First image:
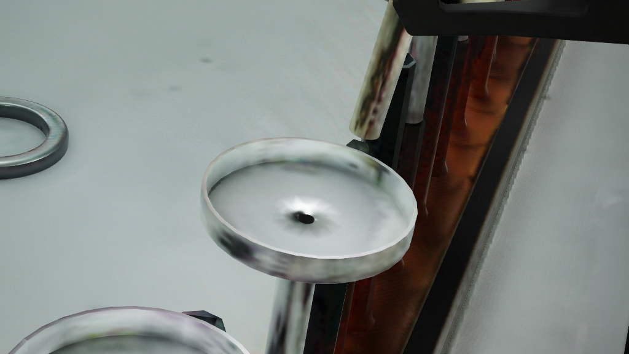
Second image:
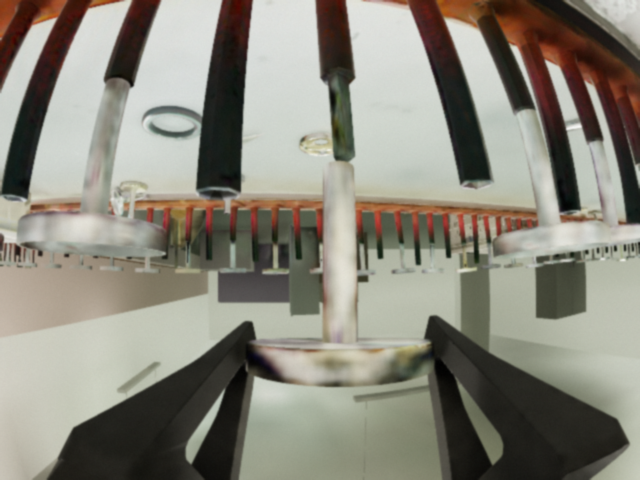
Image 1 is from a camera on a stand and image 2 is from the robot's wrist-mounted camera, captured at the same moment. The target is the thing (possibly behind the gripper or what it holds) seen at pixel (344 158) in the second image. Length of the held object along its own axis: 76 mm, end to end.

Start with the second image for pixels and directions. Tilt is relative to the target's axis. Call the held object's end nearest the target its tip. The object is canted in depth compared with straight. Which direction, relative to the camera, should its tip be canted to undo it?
Toward the camera
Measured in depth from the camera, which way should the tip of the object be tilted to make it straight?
Toward the camera
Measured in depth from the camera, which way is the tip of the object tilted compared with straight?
Away from the camera
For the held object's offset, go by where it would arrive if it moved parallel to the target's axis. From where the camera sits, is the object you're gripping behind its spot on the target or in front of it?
In front
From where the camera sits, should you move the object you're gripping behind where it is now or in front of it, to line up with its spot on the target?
Behind
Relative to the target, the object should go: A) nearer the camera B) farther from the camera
B
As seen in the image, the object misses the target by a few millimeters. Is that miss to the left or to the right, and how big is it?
To the left, 3 mm
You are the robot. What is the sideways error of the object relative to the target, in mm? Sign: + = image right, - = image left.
-3 mm
